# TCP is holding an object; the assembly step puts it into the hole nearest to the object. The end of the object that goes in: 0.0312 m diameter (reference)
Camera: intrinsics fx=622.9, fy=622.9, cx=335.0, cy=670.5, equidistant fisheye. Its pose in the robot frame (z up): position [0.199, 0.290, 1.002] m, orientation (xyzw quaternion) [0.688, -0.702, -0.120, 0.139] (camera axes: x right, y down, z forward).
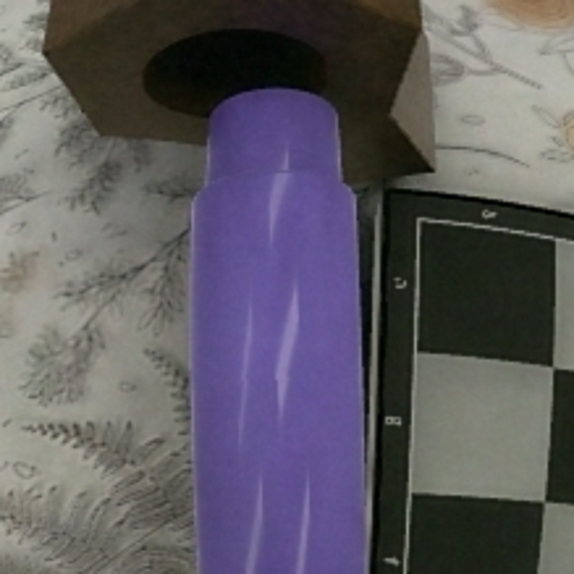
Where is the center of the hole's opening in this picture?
(235, 78)
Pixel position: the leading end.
(273, 116)
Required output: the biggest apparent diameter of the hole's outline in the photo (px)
188 px
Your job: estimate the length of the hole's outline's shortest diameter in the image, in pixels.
90 px
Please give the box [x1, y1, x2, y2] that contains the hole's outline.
[141, 29, 329, 119]
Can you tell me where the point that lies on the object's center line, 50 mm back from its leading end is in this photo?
(275, 343)
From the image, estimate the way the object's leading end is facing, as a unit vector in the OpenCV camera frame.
[-0.02, -0.94, -0.35]
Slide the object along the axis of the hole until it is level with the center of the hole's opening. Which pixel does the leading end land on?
(273, 93)
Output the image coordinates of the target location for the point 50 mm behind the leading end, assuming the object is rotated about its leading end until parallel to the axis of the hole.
(275, 343)
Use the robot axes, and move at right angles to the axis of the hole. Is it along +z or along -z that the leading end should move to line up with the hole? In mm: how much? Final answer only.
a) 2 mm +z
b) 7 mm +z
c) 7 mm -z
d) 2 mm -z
b
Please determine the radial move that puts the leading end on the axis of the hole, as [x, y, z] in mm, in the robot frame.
[0.0, 6.8, 6.9]
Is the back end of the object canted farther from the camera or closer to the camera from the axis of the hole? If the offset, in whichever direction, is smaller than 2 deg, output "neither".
neither
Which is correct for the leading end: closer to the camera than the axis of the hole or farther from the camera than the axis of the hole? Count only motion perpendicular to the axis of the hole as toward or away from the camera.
Farther
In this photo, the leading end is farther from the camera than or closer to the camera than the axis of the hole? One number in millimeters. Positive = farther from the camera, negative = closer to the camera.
6
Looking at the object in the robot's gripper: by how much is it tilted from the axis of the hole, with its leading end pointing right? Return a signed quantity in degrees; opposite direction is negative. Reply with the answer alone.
-0.1
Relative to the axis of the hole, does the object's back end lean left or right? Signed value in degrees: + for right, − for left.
0.1
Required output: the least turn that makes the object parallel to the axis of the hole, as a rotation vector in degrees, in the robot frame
[0, -1, 0]
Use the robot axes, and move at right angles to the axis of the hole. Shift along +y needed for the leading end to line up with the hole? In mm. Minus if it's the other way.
7
